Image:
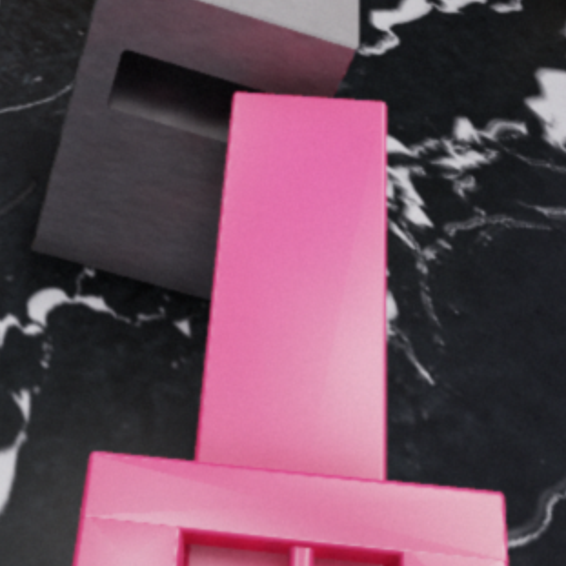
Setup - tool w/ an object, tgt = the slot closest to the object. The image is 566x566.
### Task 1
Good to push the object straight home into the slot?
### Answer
No. Tilt the object's rear end 12° to the near side, pivoting on its leading end. Roll it 16° clockwise, as seen from its rear end. Move the object 18.9 mm left and 3.9 mm to the far side. Then guide it straight in.
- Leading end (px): (307, 111)
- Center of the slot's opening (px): (196, 103)
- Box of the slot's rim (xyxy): [105, 48, 290, 154]
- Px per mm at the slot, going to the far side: 4.6
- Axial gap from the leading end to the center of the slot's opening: 4.0 mm
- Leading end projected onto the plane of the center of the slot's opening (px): (308, 96)
